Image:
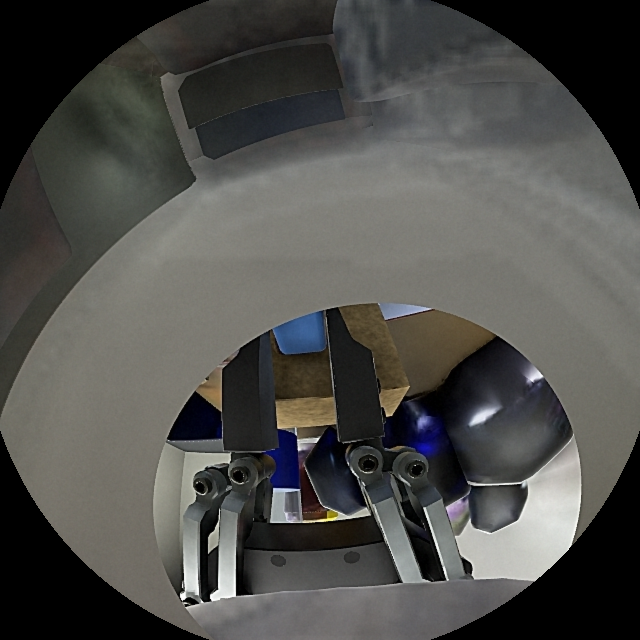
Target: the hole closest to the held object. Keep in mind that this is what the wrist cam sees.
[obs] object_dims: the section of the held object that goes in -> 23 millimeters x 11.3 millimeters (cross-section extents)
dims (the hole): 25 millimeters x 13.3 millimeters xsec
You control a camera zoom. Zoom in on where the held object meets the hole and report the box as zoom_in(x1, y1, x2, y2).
zoom_in(240, 300, 360, 420)
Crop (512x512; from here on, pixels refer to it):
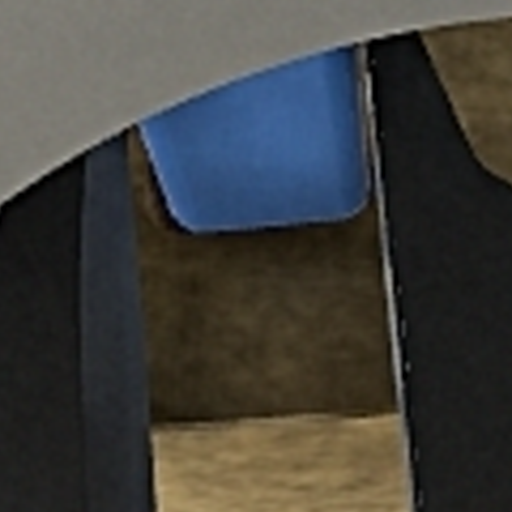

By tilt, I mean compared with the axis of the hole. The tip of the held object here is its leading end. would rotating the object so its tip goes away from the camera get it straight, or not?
no

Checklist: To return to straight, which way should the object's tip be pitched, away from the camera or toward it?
The tip should be pitched 3° toward the camera.
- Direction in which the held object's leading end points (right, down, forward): [0.08, 0.66, 0.75]

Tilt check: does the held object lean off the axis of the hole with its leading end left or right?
Right

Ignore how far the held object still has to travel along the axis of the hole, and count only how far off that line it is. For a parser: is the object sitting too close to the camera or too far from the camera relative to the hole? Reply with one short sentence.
It is too close to the camera.

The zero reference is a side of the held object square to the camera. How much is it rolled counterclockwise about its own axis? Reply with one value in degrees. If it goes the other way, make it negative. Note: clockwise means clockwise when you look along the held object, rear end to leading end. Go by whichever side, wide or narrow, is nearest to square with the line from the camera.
-8
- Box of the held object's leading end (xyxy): [186, 160, 365, 238]
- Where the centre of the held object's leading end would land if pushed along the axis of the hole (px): (275, 206)
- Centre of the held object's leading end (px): (274, 198)
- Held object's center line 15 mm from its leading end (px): (255, 117)
